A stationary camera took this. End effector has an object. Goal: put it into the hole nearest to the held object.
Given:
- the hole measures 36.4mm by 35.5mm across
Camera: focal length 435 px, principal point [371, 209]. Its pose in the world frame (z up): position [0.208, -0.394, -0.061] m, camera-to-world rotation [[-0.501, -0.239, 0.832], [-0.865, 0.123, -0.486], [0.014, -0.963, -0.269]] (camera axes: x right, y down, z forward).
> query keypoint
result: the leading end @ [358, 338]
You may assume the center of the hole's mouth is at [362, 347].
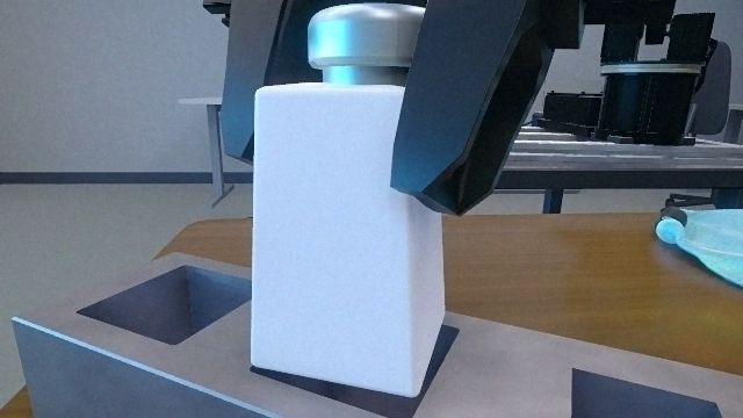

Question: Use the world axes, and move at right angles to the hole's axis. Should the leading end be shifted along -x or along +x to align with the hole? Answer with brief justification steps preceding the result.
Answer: Move right ≈ 1.1 mm, along [-0.48, -0.88, 0.00]
Move to the far side ≈ -1.9 mm, along [0.88, -0.48, 0.00]
x: 1.1 × -0.48 + -1.9 × 0.88 = -2.2 mm
So: -x
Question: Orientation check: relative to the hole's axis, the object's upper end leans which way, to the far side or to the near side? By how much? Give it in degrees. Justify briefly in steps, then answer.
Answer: If it were straight, the object would be seen about 58° from end-on
It's seen about 59° from end-on
Its upper end leans 59 - 58 = 1° to the far side, so its leading end points to the near side
So: far side, 1°
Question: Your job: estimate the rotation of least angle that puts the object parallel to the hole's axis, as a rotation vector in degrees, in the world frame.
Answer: [-1, -1, 0]
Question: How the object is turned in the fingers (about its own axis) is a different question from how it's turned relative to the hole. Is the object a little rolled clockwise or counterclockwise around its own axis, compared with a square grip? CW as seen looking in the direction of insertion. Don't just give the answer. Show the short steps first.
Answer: Across its leading end, its midline runs from [287, 326] to [435, 351]
Square in the fingers, that would run from [297, 318] to [430, 361]
So it's rolled about 14° counterclockwise
So: counterclockwise
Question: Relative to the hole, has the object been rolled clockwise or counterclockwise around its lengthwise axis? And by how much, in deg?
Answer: counterclockwise, 8°
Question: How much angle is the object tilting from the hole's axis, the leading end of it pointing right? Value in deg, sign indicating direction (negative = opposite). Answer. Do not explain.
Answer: 0
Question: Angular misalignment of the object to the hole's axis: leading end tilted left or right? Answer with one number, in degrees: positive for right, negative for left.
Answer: 0
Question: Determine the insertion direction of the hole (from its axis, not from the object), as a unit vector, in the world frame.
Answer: [0.00, 0.00, -1.00]
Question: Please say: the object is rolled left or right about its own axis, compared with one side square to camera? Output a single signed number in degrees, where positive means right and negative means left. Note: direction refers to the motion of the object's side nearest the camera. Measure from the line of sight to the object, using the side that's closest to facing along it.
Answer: -17
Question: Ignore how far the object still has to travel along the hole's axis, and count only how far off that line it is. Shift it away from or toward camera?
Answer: Toward
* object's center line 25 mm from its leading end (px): [359, 234]
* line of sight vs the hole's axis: 57°
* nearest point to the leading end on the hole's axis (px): [363, 342]
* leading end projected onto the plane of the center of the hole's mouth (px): [358, 343]
